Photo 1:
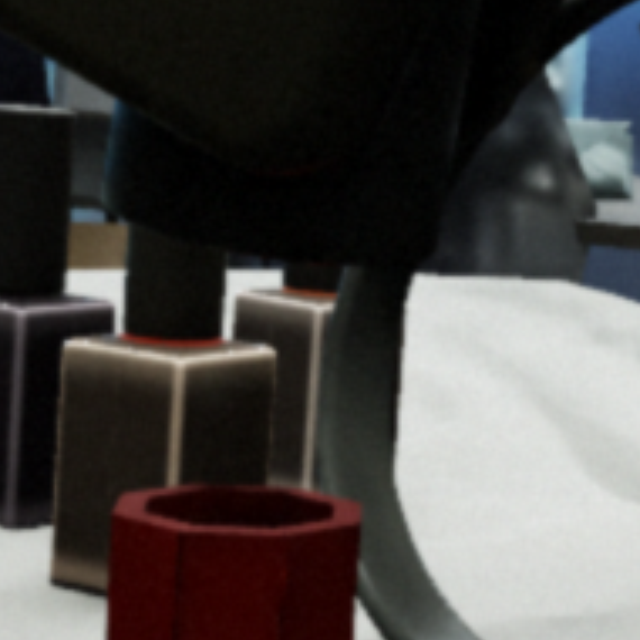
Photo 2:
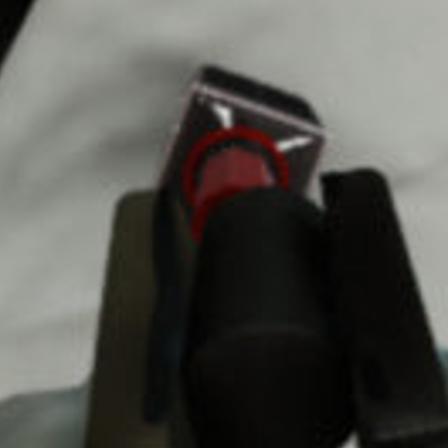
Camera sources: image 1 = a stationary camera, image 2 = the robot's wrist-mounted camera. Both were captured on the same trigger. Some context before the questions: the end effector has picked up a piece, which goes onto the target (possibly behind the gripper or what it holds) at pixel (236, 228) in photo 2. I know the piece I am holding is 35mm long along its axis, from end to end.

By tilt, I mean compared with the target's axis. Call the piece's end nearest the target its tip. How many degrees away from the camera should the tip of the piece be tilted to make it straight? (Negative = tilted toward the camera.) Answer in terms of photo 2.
7°

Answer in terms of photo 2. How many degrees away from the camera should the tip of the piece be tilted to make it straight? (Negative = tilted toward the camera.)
7°

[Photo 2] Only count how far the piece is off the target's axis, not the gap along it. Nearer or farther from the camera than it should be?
nearer

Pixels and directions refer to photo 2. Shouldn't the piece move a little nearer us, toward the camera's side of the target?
No

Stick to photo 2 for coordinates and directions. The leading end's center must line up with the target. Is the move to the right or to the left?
left

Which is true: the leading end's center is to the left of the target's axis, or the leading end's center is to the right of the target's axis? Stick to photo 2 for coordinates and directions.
right

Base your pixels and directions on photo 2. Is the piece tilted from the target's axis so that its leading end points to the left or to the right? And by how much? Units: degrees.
right, 3°

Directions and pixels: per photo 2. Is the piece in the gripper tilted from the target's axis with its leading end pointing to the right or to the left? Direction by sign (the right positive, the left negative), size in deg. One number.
3
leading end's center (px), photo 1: (271, 227)
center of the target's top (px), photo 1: (239, 507)
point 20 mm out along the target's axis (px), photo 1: (265, 110)
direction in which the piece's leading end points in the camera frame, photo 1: [-0.20, 0.96, 0.17]
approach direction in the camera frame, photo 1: [-0.09, 0.99, 0.09]
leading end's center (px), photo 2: (267, 247)
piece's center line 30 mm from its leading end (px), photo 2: (268, 377)
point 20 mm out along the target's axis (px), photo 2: (238, 274)
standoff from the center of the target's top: 14 mm
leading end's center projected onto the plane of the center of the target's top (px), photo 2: (262, 218)
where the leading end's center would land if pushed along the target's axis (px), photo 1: (253, 493)

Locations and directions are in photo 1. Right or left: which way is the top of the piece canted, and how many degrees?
Right, 5 degrees

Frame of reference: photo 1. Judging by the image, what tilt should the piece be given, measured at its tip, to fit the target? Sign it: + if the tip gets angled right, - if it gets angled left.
5°

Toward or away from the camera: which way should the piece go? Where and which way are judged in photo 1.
Toward the camera

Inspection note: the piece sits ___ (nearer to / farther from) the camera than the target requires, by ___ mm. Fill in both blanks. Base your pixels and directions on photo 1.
Farther from, 4 mm

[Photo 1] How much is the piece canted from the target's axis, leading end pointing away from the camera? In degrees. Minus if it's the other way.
6

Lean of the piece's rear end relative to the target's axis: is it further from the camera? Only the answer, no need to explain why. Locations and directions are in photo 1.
no
